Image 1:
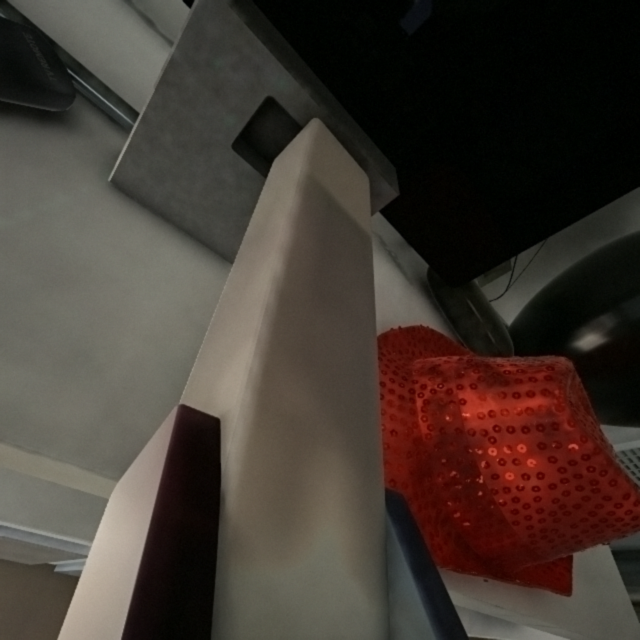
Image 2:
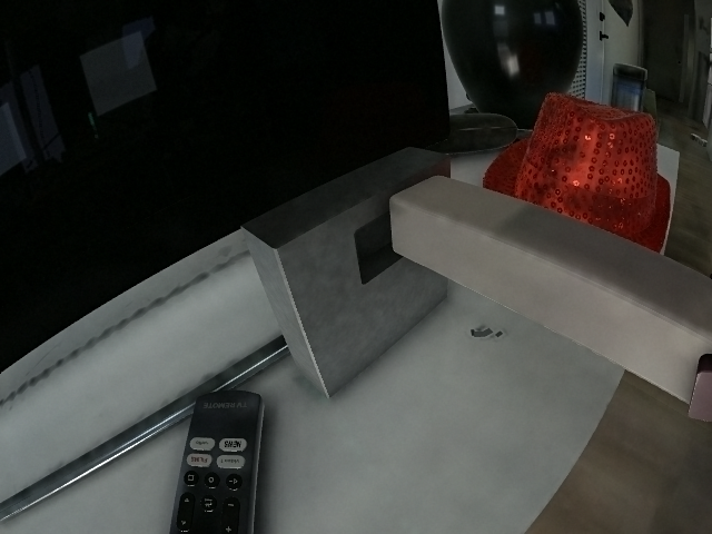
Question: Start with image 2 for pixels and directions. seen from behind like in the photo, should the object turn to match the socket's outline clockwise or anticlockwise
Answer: anticlockwise
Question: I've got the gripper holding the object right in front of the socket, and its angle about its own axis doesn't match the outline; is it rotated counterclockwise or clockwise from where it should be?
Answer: It's rotated 1.9° clockwise from where it should be.
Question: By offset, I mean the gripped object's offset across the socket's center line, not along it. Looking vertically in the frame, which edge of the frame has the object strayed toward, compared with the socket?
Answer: The top edge
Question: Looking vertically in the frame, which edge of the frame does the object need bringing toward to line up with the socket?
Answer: The bottom edge
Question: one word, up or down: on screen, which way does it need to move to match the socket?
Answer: down
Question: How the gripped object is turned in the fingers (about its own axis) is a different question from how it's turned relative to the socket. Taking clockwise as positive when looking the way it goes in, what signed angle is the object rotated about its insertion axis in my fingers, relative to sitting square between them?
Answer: 6.2°
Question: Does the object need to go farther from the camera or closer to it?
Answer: Closer to the camera, by 6.3 mm.
